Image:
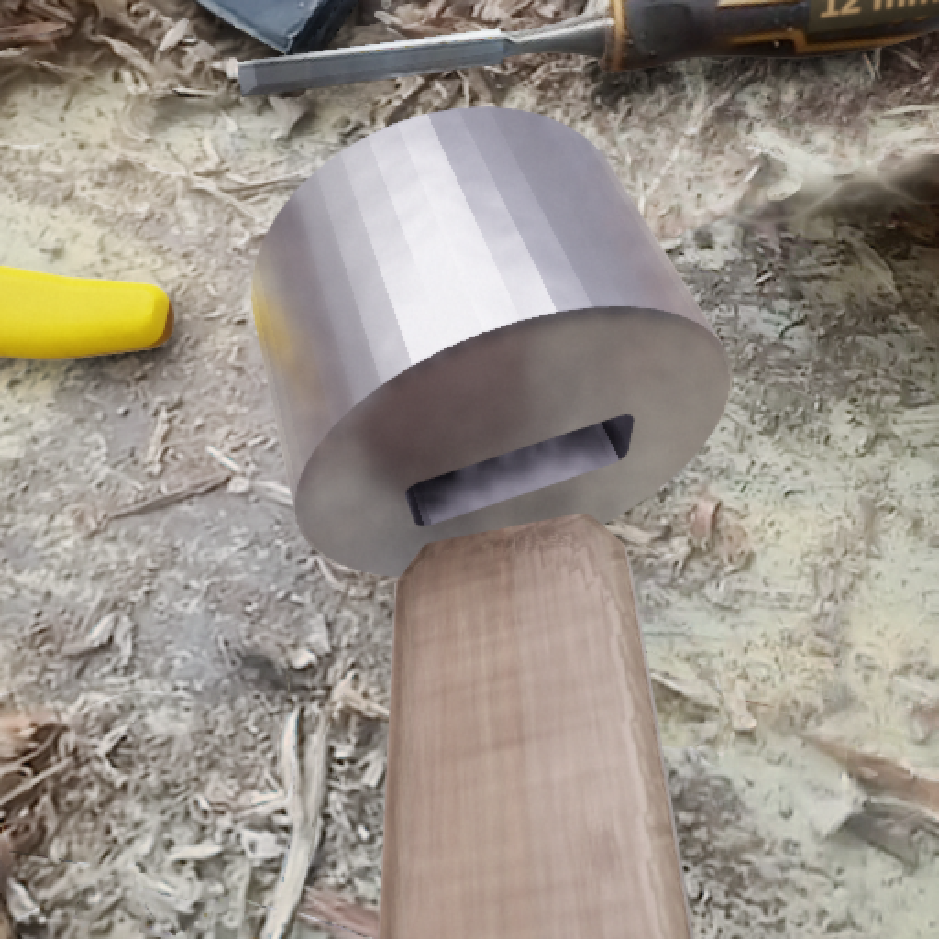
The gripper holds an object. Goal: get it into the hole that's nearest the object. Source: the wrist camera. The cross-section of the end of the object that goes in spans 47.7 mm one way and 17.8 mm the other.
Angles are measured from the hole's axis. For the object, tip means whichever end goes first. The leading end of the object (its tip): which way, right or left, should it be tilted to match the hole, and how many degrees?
Left, 14°
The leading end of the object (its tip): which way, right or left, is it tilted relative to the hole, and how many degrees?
Right, 14°
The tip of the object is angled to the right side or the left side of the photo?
It is angled to the right side.
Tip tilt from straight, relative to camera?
10° away from the camera.
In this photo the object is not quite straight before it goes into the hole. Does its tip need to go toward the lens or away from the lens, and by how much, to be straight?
Toward the lens, 10°
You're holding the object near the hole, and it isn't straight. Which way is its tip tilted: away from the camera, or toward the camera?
away
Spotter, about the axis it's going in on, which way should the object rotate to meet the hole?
Clockwise
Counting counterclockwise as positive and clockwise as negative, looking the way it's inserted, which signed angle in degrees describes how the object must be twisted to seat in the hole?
-11°
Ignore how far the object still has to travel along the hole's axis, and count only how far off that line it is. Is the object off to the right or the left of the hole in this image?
The left
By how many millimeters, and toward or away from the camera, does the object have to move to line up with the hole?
6.4 mm toward the camera.
